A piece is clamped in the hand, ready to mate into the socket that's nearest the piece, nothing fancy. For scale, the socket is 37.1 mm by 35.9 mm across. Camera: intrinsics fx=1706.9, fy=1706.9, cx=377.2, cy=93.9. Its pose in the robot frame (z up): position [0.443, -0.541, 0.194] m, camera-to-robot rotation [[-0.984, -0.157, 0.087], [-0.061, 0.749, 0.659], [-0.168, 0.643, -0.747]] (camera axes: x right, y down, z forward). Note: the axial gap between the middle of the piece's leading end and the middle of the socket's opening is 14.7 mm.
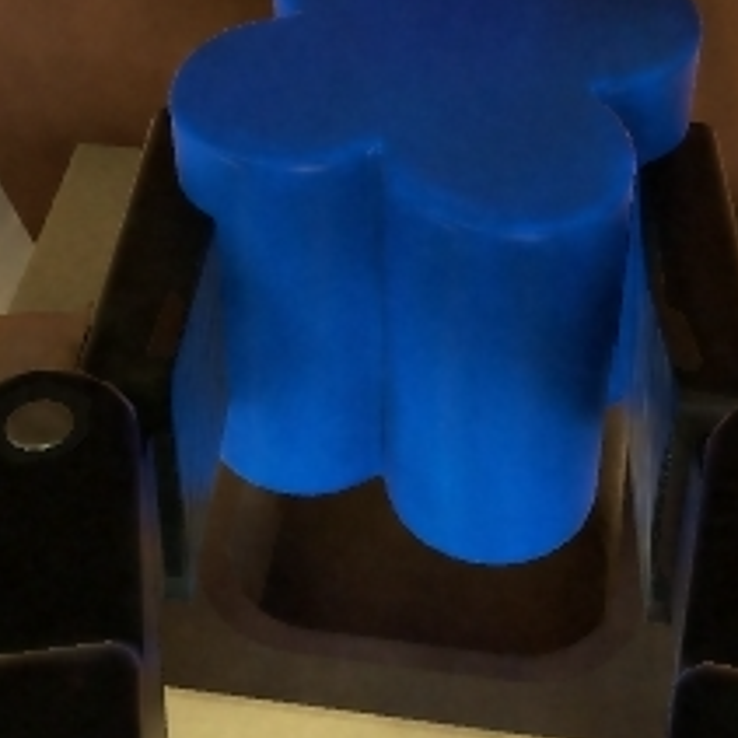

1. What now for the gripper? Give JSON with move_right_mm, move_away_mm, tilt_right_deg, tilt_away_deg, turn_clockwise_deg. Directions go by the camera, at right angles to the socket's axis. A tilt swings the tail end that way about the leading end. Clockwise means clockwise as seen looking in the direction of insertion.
{"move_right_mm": 0.2, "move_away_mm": -0.4, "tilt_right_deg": 0, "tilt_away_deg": 0, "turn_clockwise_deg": -15}
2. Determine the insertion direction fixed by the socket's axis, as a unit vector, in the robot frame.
[-0.07, 1.00, 0.00]
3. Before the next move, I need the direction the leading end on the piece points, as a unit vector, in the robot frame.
[-0.07, 1.00, 0.00]
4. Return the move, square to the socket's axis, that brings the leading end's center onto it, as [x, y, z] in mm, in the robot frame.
[-0.2, 0.0, 0.4]
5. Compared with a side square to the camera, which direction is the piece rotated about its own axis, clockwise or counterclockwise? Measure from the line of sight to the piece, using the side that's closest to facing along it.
clockwise
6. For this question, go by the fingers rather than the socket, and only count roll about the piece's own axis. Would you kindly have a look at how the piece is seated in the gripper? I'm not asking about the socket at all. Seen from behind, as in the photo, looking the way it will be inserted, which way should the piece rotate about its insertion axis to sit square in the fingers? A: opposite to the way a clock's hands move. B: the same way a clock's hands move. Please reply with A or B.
A
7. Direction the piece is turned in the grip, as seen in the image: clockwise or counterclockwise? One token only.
clockwise
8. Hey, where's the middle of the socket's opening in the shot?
(434, 480)
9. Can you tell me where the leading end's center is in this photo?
(435, 380)
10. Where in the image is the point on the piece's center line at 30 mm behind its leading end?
(439, 141)
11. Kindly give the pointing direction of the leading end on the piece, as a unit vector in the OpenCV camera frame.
[0.01, 0.76, 0.65]
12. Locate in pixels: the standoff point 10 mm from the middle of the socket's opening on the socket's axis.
(435, 416)
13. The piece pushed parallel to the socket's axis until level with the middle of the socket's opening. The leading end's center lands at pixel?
(432, 477)
